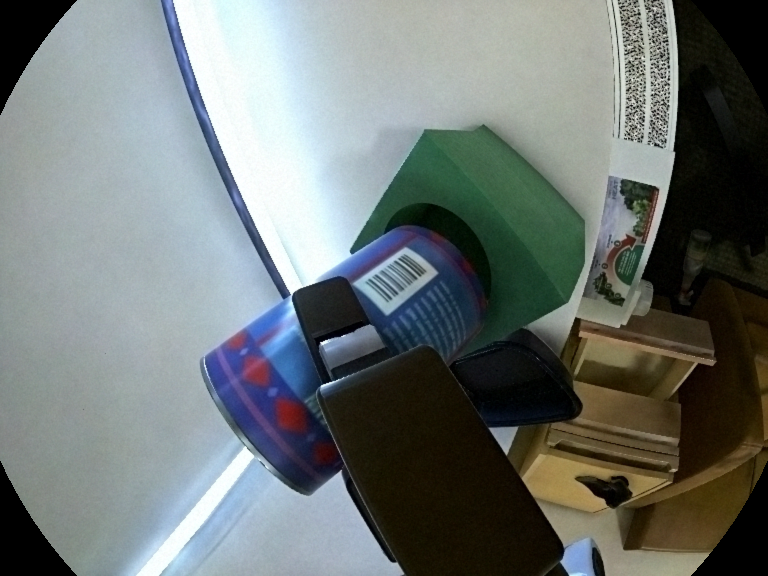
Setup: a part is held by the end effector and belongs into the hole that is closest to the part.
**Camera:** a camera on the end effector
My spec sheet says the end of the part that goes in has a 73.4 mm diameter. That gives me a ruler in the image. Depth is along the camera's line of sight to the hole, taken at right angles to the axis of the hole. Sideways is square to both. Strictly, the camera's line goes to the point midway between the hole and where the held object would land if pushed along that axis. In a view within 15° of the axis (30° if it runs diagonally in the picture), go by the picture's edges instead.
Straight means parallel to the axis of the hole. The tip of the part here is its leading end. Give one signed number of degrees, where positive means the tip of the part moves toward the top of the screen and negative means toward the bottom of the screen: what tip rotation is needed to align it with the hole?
-6
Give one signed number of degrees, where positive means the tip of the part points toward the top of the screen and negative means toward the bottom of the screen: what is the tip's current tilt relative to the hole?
6
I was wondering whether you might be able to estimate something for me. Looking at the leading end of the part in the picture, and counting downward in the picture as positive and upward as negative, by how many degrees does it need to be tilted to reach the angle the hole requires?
+6°
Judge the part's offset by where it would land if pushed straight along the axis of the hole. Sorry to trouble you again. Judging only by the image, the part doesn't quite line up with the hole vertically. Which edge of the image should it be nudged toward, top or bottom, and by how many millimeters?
Top, 8 mm
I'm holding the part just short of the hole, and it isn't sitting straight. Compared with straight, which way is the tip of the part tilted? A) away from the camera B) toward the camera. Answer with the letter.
B
